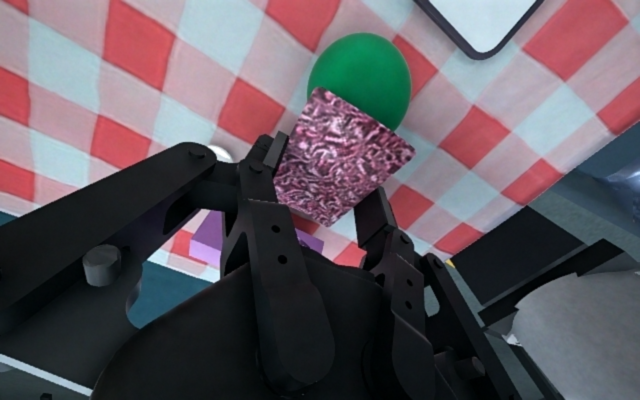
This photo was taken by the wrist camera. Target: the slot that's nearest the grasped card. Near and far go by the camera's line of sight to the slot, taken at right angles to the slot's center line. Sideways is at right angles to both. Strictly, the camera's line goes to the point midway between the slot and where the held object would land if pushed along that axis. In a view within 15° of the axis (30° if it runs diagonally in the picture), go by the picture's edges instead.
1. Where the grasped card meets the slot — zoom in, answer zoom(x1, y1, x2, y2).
zoom(190, 60, 400, 270)
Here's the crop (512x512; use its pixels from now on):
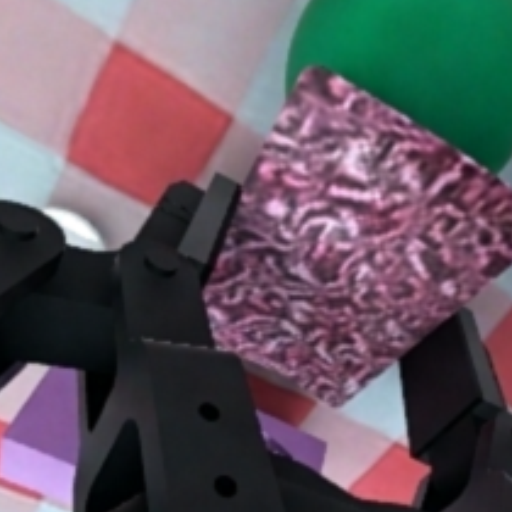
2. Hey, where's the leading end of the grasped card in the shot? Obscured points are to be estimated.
[256, 366]
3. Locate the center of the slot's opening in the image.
[217, 416]
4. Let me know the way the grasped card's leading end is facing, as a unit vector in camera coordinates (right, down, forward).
[-0.47, 0.51, 0.72]
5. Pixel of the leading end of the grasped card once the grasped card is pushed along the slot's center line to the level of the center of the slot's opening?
[224, 409]
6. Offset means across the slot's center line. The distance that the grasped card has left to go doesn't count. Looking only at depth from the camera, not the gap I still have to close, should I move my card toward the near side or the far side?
Toward the near side.
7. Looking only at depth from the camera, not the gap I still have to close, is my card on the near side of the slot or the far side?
It's on the far side.
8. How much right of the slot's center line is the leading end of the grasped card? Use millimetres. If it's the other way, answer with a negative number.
0.3
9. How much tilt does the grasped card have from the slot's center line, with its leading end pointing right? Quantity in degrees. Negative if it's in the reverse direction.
-1
